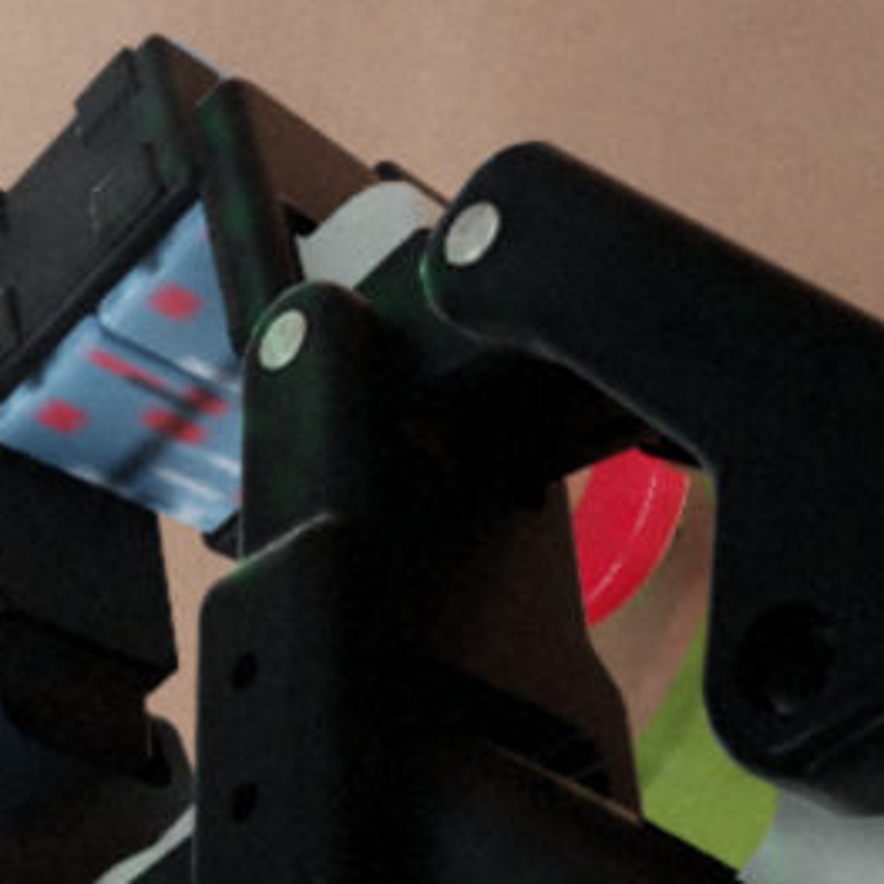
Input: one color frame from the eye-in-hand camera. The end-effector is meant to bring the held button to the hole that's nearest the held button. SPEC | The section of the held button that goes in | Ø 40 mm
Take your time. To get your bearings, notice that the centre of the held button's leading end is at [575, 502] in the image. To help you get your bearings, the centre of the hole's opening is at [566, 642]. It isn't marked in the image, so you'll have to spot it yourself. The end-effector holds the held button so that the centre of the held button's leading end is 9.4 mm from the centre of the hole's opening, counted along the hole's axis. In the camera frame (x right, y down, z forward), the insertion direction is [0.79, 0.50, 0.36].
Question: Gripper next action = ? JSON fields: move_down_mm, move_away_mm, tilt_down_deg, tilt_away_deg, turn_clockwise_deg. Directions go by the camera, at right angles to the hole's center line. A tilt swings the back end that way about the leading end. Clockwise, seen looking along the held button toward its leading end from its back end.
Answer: {"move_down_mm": 15.9, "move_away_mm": 0.0, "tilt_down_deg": -4, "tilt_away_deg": 19, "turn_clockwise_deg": 0}
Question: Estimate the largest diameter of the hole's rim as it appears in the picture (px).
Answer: 341
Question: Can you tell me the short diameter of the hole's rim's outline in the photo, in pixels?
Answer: 160
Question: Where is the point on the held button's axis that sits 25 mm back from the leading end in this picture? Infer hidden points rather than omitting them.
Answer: [441, 430]
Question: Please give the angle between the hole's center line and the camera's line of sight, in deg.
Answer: 62.1
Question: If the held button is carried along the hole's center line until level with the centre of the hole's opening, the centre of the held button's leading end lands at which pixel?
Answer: [630, 537]
